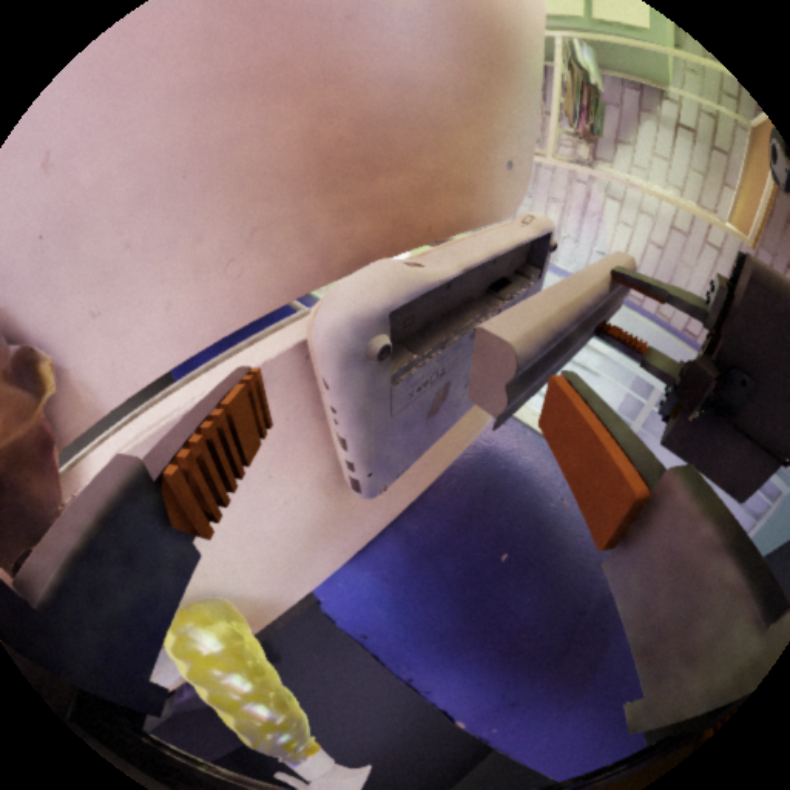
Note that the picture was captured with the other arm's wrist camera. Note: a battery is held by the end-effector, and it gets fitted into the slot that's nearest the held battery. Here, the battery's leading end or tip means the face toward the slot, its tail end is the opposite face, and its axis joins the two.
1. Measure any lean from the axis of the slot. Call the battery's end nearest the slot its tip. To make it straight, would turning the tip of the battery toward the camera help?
Yes

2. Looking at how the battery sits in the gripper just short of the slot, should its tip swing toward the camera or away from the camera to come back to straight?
Its tip should swing 7° toward the camera.

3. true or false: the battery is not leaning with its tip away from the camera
false

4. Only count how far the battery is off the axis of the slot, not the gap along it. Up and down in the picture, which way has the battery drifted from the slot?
Up

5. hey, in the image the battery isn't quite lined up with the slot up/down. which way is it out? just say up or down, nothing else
up
